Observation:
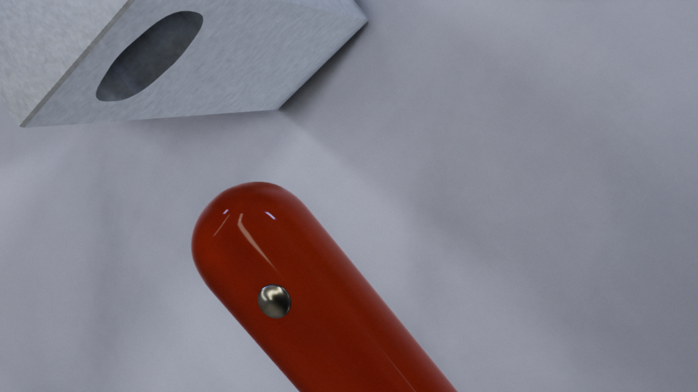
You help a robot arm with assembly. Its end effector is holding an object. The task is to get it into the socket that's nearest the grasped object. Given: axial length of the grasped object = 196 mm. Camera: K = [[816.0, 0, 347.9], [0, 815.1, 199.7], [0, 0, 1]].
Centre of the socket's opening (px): (150, 57)
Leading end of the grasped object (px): (215, 197)
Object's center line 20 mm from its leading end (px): (306, 304)
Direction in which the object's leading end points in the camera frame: [-0.65, -0.76, 0.03]
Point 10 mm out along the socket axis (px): (190, 108)
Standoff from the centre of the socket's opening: 23.8 mm
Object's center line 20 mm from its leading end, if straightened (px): (302, 307)
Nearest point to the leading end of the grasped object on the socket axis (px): (247, 178)
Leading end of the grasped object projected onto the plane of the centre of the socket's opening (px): (115, 71)

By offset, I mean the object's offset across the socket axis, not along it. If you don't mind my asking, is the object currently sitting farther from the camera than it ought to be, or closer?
closer

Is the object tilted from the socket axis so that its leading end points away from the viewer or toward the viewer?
Toward

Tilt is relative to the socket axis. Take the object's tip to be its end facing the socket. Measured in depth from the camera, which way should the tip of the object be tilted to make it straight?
Away from the camera
